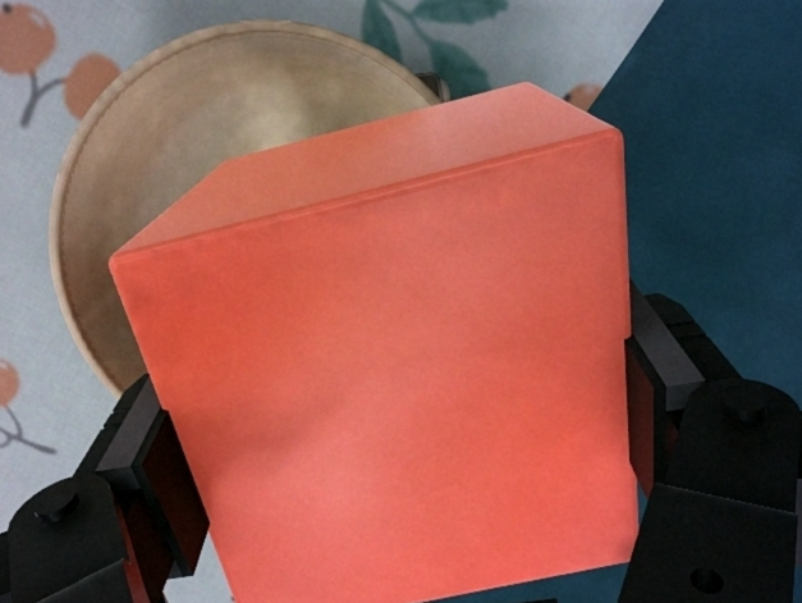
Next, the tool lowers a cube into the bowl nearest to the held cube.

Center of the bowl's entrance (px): (276, 263)
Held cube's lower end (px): (401, 272)
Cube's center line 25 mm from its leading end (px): (402, 314)
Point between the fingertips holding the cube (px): (402, 349)
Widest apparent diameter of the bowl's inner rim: 440 px
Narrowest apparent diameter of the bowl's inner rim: 421 px
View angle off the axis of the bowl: 14°
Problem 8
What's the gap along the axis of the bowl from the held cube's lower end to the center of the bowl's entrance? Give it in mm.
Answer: Can't tell exactly from nearly end-on: roughly 0 to 16 mm. A look from the side would help.
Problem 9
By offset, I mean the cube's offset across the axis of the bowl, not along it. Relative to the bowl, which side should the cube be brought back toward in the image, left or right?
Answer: Left
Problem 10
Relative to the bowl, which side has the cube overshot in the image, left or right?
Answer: Right
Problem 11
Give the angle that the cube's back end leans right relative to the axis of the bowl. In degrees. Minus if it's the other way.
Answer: 0
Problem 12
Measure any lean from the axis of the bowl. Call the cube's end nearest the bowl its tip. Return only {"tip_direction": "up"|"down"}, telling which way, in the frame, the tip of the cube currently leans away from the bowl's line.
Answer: {"tip_direction": "up"}
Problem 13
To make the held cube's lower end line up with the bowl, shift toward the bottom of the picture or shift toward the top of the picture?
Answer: Up
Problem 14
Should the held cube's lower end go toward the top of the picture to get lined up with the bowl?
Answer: Yes
